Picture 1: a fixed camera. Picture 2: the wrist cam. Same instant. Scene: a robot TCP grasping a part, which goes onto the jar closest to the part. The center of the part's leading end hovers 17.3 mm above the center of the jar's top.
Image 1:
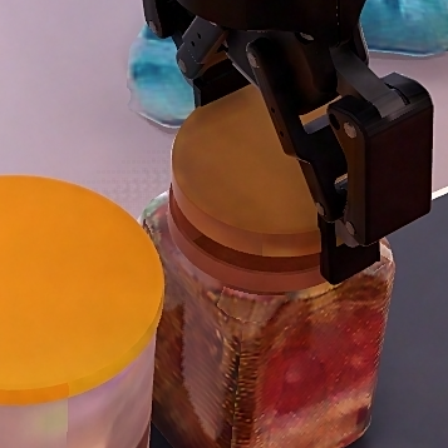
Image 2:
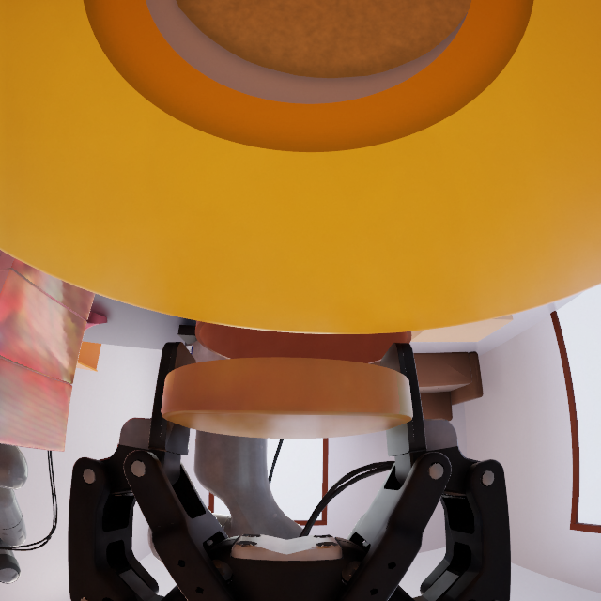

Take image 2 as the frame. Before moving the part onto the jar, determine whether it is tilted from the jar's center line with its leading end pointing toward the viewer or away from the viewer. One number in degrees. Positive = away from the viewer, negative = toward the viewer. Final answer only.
5
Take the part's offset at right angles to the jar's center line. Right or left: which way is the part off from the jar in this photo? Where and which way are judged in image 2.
It's off to the left.
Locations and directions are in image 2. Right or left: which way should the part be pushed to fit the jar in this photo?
It should be pushed to the right.
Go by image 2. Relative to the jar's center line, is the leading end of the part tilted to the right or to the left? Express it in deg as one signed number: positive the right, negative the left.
-1
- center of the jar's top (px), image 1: [270, 202]
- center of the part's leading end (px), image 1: [282, 176]
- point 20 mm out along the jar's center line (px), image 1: [274, 162]
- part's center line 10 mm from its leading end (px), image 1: [282, 156]
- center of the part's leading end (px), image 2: [287, 396]
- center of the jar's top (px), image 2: [303, 347]
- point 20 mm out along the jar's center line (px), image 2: [301, 405]
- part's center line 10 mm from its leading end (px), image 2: [286, 426]
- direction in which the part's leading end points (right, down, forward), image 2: [-0.01, -0.86, 0.51]
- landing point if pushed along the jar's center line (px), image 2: [288, 347]
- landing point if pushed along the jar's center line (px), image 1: [278, 210]
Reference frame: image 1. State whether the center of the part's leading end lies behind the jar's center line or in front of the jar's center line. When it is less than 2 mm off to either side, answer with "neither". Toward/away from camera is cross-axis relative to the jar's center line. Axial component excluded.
in front
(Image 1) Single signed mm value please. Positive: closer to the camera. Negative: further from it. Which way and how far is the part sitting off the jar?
4
